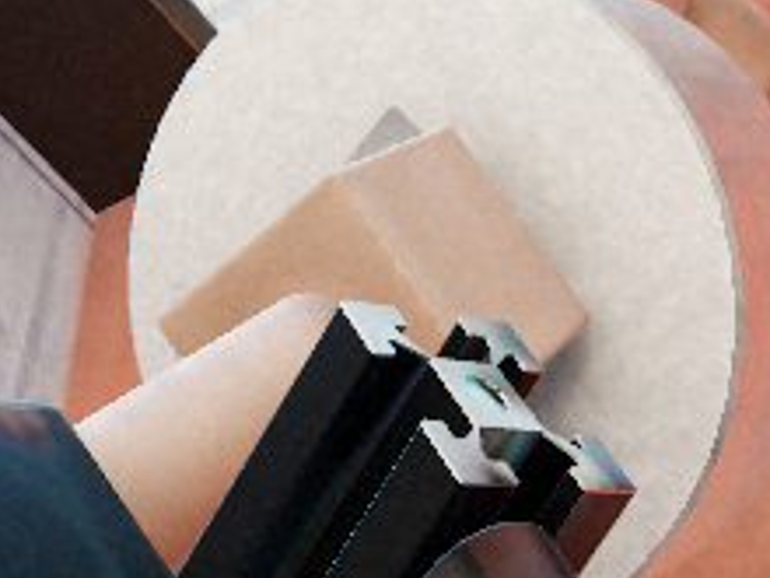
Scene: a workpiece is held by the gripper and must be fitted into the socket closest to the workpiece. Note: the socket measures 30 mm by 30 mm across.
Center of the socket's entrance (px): x=401, y=282
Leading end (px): x=436, y=282
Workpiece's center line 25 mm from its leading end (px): x=348, y=340
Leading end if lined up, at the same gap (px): x=381, y=285
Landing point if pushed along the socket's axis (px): x=455, y=280

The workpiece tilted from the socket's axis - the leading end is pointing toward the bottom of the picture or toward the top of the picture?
Up

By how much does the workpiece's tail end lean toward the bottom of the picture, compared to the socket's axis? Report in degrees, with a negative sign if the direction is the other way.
10

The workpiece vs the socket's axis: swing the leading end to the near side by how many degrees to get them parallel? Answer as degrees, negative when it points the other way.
4

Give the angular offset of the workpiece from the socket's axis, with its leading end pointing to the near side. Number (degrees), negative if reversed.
-4

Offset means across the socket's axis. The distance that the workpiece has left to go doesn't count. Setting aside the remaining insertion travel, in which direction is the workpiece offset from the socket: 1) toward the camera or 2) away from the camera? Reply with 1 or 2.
1

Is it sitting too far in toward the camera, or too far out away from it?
Too far in toward the camera

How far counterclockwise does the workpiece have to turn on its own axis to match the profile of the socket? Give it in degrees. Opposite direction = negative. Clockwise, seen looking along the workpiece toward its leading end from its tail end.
13

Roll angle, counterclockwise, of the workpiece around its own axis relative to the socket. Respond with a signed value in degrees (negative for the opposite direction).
-13
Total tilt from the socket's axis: 11 degrees
